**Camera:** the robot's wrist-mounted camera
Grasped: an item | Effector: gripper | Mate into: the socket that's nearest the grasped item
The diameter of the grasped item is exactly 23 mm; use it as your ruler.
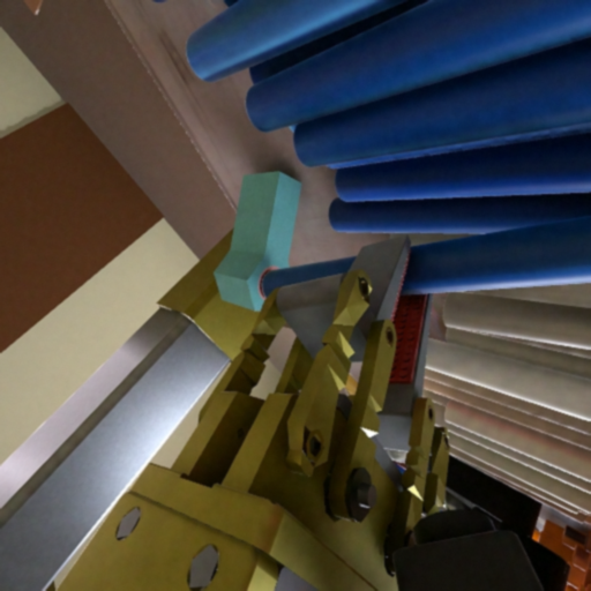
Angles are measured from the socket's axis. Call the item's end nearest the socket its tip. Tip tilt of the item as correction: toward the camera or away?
As correction, the tip should be tilted 3° toward the camera.
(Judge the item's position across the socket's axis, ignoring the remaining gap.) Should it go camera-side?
No.
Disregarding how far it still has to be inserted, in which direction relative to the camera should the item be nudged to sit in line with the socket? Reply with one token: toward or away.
away
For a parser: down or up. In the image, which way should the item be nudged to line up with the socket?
up
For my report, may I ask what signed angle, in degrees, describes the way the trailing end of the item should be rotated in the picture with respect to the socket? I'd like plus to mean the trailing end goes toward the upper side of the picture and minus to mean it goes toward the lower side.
-13°
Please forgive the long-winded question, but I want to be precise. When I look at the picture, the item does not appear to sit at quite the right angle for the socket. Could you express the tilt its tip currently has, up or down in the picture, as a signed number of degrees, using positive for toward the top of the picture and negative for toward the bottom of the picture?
-13°
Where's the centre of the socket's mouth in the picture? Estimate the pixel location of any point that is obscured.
(272, 284)
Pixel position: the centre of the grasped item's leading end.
(273, 286)
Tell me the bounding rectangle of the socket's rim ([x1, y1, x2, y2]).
[259, 267, 283, 299]
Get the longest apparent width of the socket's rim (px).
32 px
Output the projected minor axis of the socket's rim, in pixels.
23 px
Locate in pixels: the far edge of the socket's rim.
(283, 286)
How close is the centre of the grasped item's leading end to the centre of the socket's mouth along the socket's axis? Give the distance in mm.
10 mm
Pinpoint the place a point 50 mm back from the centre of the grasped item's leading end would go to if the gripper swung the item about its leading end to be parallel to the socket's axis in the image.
(331, 300)
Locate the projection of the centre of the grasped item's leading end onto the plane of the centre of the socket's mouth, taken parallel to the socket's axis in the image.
(264, 284)
